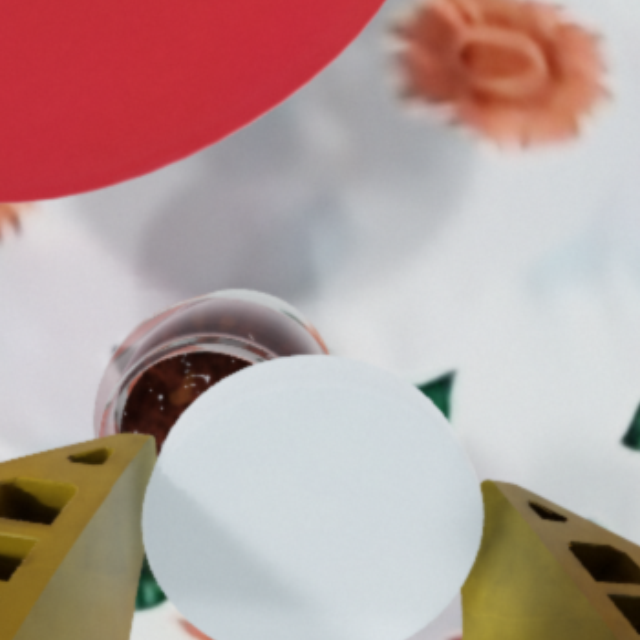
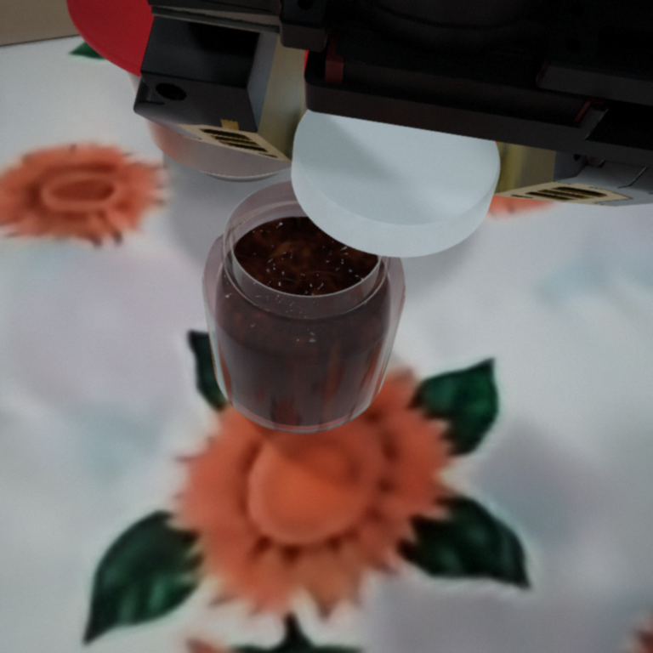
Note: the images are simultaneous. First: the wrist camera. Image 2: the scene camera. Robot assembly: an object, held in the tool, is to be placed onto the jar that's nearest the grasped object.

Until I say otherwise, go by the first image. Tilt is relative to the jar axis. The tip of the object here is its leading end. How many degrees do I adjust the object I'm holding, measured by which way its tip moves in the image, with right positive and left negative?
2°
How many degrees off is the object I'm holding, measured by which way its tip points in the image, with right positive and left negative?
-2°
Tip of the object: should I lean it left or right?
Right.
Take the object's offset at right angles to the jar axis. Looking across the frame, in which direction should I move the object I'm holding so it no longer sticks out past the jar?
To the left.
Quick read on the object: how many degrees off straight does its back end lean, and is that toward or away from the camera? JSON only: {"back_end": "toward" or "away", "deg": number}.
{"back_end": "away", "deg": 5}
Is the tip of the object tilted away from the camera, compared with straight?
No
